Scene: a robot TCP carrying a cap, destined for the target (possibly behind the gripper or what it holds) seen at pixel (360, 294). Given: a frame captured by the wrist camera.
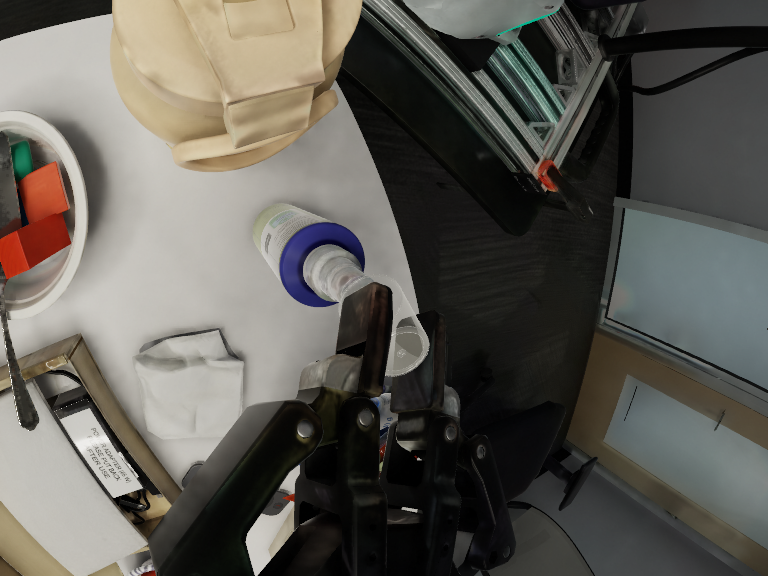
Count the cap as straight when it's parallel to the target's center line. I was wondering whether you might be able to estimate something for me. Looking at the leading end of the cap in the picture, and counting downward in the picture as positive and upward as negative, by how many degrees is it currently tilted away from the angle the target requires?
-10.5°
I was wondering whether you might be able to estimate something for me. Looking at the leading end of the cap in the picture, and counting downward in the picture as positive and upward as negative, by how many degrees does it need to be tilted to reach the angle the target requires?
+10.5°
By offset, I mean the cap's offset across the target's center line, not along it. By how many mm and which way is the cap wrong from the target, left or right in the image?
1.7 mm left
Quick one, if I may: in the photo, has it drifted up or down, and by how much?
Up, 1.4 mm
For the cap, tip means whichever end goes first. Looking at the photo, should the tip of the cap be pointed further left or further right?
It should be pointed further left.
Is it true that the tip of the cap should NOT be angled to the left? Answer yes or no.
no
